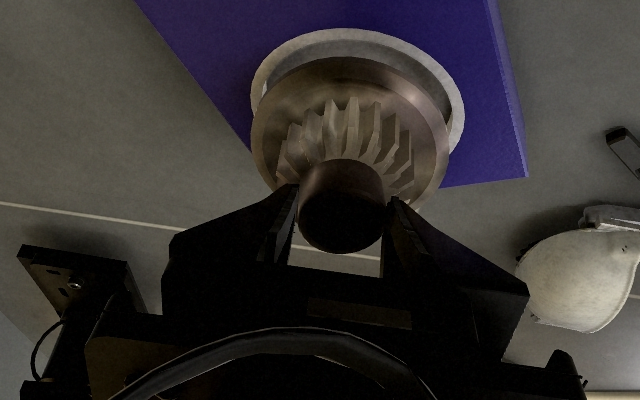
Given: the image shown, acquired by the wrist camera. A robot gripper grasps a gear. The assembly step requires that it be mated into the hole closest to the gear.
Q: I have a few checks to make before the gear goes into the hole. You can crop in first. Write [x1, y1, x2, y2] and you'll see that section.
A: [140, 0, 530, 390]
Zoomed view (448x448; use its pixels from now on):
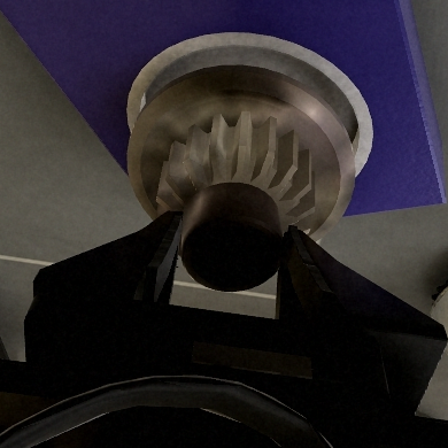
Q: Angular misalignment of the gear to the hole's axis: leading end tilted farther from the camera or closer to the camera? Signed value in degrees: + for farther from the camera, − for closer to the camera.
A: 13
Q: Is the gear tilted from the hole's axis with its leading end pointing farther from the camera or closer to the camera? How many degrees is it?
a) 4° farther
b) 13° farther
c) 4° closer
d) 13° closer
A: b
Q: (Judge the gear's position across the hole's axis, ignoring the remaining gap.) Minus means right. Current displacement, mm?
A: 0.9 mm
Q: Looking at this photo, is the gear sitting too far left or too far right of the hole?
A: It's sitting too far left.
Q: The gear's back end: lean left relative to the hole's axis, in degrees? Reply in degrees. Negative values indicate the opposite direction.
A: -1
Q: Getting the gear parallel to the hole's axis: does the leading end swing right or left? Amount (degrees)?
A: 1° right
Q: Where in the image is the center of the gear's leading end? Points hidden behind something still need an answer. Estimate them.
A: (240, 166)
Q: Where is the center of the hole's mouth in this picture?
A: (247, 135)
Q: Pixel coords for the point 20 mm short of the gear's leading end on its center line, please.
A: (236, 202)
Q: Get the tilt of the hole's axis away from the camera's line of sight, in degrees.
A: 47
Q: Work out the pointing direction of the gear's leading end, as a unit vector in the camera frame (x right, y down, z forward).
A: [0.10, -0.67, 0.73]
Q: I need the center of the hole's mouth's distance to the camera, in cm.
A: 24.8 cm
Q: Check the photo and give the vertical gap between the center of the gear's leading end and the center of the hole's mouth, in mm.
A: 15.8
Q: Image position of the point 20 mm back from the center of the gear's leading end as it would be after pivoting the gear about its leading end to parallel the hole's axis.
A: (233, 211)
